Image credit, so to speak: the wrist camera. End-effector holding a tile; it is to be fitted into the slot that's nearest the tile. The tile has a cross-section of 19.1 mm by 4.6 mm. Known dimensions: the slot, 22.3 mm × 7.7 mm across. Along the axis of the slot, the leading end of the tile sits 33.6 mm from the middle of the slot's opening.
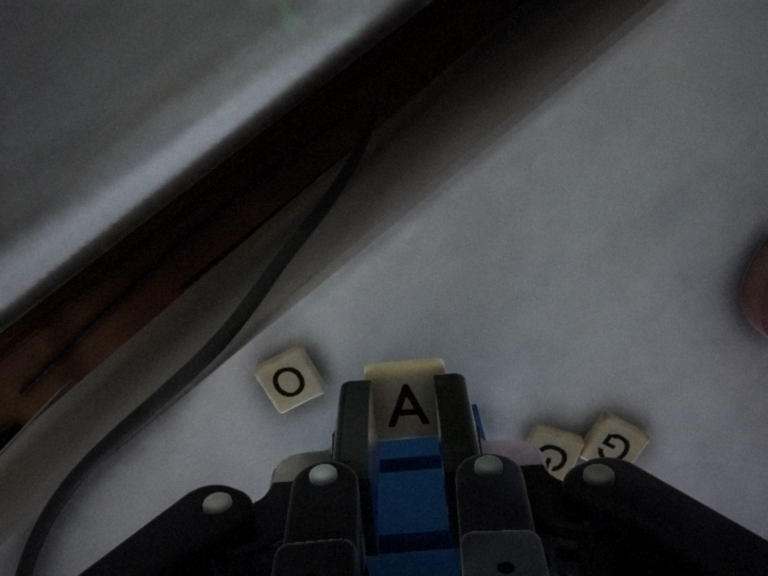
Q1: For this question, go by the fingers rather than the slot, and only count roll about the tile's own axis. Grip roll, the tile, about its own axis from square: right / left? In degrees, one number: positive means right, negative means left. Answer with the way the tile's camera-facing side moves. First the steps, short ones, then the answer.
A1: Across its leading end, its midline runs from (371, 439) to (449, 432)
Square in the fingers, that would run from (371, 438) to (449, 432)
So it's rolled about 2° right
Answer: 2

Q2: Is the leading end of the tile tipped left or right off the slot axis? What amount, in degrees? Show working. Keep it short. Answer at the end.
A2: Leading end at (410, 435)
10 mm back along its center line: (406, 398)
If it were straight, that would be at (406, 398)
The difference has a component of 0.2 px right
At about 4.18 px/mm, that's 0.2 / 4.18 = 0.0 mm
Its rear end leans asin(0.0 / 10) = 0° that way
Answer: 0°

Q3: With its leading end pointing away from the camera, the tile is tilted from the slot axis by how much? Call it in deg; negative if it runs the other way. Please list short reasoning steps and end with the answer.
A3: If it were straight, the tile would be seen about 61° from end-on
It's seen about 60° from end-on
Its rear end leans 61 - 60 = 1° towards the camera, so its leading end points away from the camera
Answer: 1

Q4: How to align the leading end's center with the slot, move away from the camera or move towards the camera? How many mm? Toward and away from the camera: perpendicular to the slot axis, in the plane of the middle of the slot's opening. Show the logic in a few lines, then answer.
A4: Leading end at (410, 435), slot at (419, 541)
Gap along the axis ≈ 33.6 mm
Pushed straight in, it lands at (421, 550)
Its miss has a component of 9.6 px towards the camera
Scale that way ≈ 2.48 px/mm
Offset = 9.6 / 2.48 = 3.9 mm
Answer: 3.9 mm away
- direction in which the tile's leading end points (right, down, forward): [0.09, 0.95, 0.31]
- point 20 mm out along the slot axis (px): (413, 475)
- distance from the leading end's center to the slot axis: 3.9 mm
